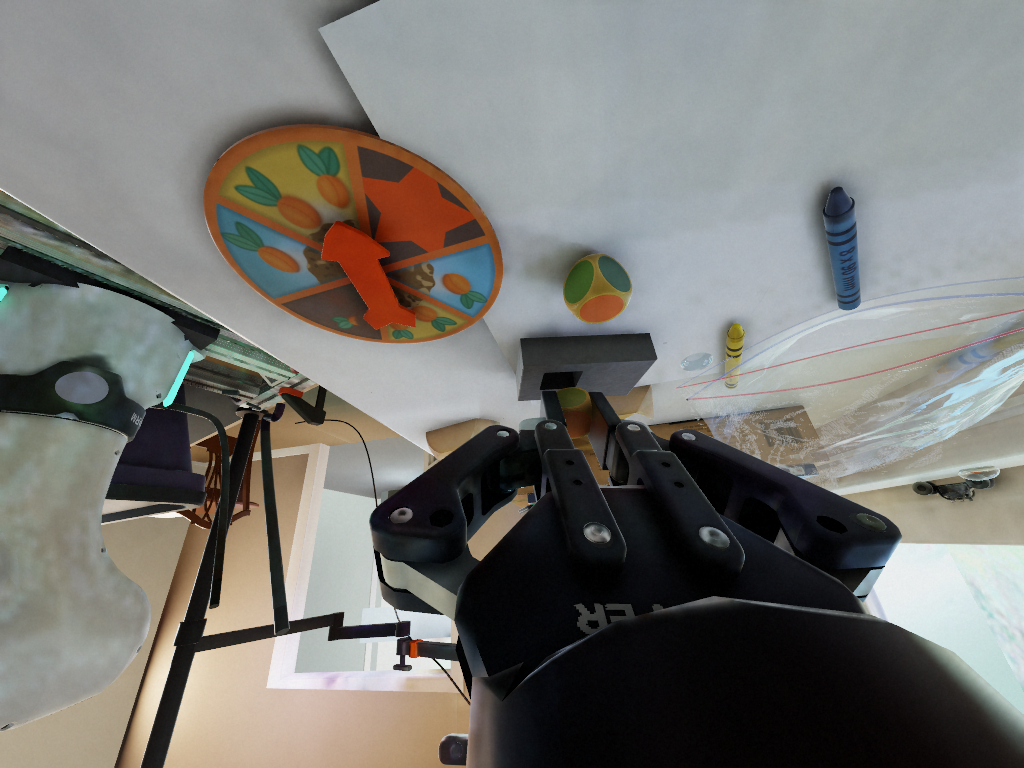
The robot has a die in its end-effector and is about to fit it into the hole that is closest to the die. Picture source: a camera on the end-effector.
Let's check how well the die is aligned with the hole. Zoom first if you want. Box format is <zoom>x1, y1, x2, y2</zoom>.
<zoom>510, 360, 610, 460</zoom>
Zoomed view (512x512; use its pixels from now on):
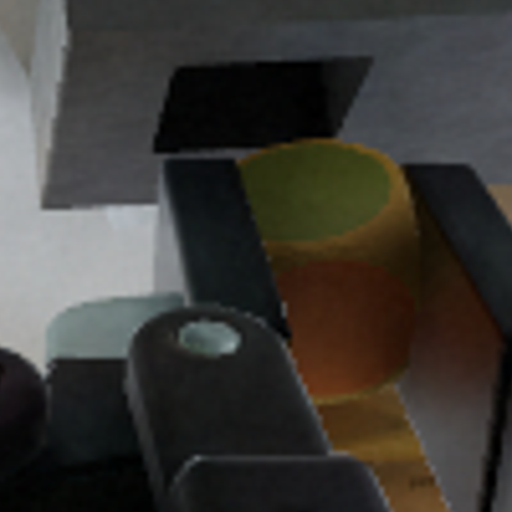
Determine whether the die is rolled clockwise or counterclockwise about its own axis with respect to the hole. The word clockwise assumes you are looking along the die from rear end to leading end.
counterclockwise
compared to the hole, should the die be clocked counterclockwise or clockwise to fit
clockwise
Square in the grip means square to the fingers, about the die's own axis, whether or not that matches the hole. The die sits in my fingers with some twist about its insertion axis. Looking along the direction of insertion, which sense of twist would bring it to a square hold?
Clockwise
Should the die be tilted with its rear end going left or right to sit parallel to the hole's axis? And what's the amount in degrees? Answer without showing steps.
3° left
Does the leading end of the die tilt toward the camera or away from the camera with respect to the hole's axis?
away
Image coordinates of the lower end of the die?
(301, 215)
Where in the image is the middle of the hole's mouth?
(258, 107)
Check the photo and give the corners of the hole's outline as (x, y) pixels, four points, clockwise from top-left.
(174, 66), (376, 56), (333, 144), (150, 154)
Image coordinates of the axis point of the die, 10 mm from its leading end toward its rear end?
(315, 272)
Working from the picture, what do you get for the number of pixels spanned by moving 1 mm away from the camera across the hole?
4.0
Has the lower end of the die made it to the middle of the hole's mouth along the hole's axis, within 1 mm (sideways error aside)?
no
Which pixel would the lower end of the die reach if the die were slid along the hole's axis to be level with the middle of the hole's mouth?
(282, 100)
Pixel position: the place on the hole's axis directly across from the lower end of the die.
(276, 222)
